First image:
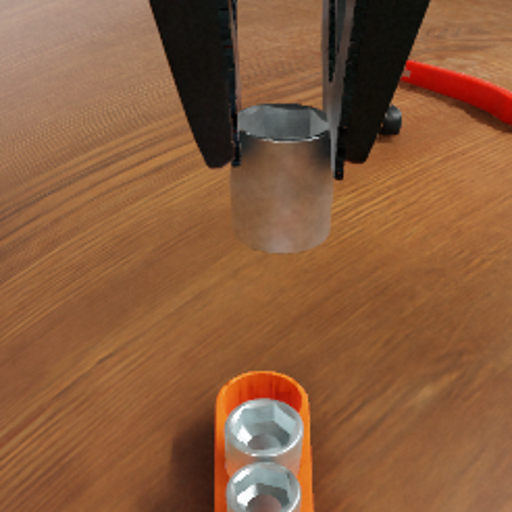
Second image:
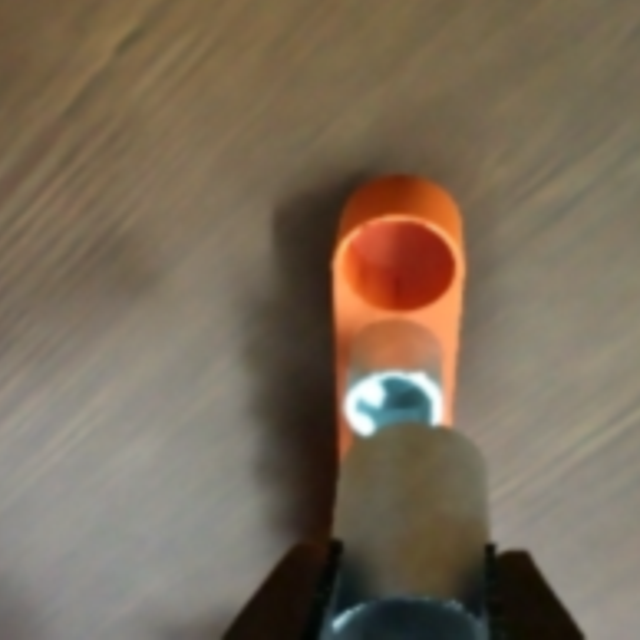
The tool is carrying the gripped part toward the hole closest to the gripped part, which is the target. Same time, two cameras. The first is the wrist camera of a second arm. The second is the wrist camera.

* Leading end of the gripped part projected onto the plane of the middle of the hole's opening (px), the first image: [276, 391]
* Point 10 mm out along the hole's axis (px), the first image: [261, 365]
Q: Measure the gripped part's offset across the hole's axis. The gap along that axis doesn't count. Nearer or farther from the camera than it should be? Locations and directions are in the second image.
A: nearer
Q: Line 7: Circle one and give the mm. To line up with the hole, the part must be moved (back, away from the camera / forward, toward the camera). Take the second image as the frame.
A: Back, away from the camera, 2.4 mm
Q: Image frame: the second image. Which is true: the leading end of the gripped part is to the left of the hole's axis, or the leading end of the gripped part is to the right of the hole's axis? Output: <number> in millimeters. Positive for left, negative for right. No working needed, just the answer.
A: -3.0
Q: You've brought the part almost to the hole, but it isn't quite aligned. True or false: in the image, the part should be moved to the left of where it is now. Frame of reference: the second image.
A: True
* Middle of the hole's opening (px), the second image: [398, 267]
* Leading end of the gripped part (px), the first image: [280, 229]
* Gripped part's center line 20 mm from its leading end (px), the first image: [284, 122]
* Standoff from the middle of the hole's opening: 39.8 mm
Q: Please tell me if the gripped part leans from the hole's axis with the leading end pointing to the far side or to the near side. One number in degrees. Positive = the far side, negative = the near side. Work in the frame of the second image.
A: -0.4
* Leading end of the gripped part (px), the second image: [413, 471]
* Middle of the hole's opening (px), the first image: [261, 400]
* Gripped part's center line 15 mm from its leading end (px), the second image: [410, 594]
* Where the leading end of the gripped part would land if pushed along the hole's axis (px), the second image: [420, 254]
